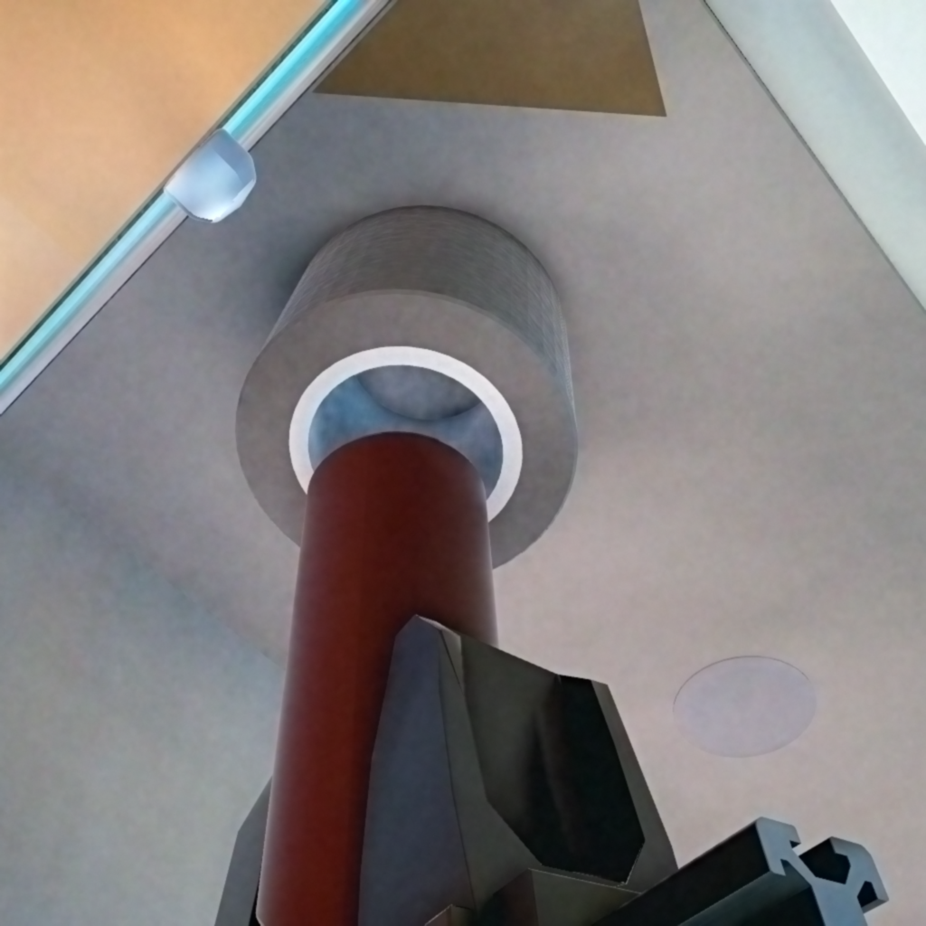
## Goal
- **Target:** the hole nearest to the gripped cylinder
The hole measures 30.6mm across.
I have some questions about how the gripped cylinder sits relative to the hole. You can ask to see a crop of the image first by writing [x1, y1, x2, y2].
[170, 280, 590, 700]
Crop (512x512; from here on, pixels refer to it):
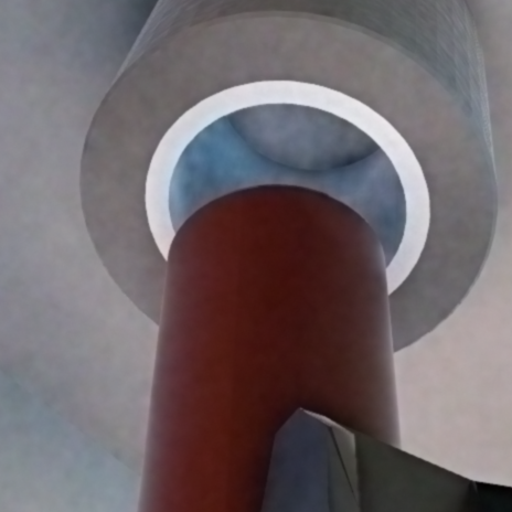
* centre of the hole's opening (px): [287, 211]
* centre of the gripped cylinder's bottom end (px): [276, 265]
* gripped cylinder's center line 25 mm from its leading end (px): [274, 423]
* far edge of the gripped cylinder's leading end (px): [260, 339]
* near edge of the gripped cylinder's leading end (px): [295, 182]
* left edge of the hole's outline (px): [169, 187]
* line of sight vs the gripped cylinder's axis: 43 degrees

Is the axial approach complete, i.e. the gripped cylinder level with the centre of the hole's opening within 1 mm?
no
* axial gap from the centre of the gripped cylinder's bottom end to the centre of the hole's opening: 7 mm
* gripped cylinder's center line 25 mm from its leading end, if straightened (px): [250, 396]
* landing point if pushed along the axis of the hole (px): [282, 236]

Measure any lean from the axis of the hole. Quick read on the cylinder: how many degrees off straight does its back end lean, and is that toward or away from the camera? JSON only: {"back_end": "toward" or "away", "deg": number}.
{"back_end": "away", "deg": 8}

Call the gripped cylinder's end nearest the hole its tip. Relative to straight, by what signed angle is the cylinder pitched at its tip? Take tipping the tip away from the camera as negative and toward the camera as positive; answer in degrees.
+8°

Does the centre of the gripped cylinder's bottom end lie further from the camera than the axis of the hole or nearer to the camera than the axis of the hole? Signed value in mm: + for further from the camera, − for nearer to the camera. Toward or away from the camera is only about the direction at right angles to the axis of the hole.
4

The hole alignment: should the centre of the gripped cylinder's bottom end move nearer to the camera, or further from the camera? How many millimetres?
nearer, 4 mm
